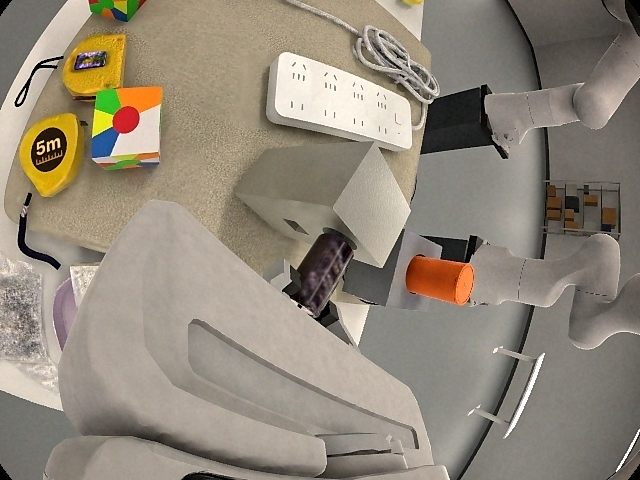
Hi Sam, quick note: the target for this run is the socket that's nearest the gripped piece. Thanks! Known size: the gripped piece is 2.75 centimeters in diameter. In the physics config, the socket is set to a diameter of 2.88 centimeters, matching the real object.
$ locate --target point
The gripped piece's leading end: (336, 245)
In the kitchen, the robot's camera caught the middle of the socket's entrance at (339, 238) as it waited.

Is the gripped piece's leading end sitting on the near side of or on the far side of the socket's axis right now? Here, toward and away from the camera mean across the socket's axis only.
Near side
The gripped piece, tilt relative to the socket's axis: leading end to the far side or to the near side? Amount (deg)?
11° to the far side
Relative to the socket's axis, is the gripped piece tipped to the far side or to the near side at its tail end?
Near side
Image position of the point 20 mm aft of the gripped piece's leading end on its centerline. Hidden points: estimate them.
(322, 268)
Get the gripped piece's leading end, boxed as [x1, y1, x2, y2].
[319, 232, 354, 257]
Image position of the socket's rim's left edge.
(322, 228)
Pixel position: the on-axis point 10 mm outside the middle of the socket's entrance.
(332, 250)
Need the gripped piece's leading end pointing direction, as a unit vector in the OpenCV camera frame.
[0.50, -0.76, 0.42]
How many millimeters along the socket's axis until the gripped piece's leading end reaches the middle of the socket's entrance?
7.6 mm
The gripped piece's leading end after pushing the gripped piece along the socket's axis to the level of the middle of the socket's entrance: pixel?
(342, 236)
